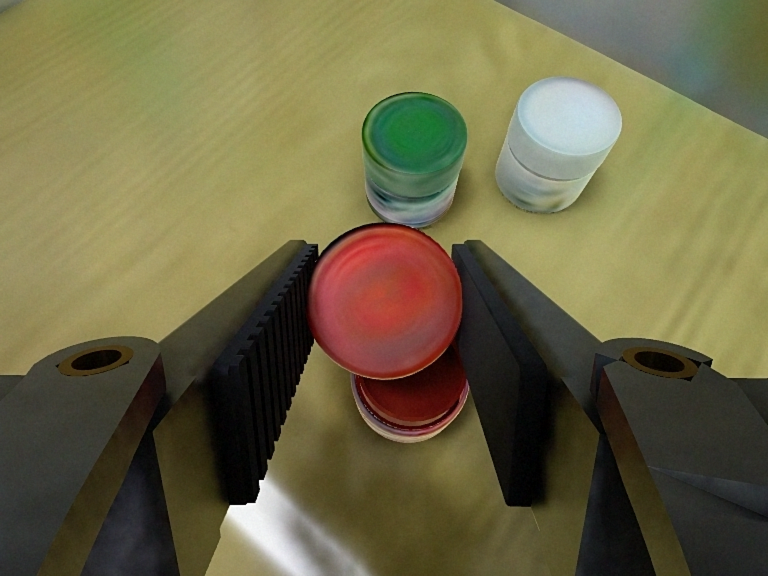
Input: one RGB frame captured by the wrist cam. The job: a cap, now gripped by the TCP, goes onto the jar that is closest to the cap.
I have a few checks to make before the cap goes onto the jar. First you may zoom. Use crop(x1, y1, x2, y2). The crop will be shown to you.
crop(250, 190, 520, 460)
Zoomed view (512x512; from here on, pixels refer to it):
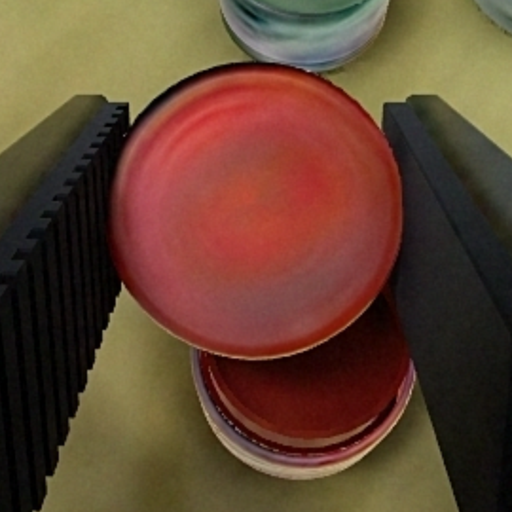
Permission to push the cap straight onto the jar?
Not yet. Tilt the cap's upper end 13° away from the camera, pivoting on its lower end. Move the cap 8 mm right and 9 mm towards the camera. Then slide it straight on.
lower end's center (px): (255, 219)
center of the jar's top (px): (307, 331)
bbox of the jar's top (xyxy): [204, 233, 412, 438]
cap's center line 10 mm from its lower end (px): (253, 206)
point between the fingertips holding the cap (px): (256, 177)
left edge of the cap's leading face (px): (119, 205)
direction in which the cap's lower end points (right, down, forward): [0.02, 0.18, 0.98]
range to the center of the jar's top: 11.8 cm
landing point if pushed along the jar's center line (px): (255, 259)
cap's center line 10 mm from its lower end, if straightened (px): (255, 187)
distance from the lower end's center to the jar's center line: 12 mm
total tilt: 13°
